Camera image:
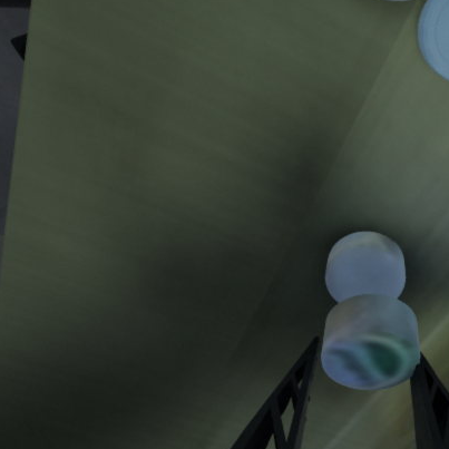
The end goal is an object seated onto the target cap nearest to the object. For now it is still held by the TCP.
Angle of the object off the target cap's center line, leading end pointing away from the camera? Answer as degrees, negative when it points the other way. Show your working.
Leading end at (371, 325)
10 mm back along its center line: (371, 350)
If it were straight, that would be at (371, 348)
The difference has a component of 2.2 px further from the camera
At about 2.13 px/mm, that's 2.2 / 2.13 = 1.0 mm
Its rear end leans asin(1.0 / 10) = 6° that way, so its leading end points nearer to the camera
Answer: -6
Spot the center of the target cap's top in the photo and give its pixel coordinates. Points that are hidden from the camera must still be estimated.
(365, 281)
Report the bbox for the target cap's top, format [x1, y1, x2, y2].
[325, 248, 405, 312]
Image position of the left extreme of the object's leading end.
(325, 324)
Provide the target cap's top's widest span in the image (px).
80 px
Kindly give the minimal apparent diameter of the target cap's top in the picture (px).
64 px
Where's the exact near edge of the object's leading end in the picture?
(372, 293)
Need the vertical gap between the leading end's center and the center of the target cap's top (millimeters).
23.4 mm
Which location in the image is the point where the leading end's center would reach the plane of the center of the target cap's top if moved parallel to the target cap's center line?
(372, 282)
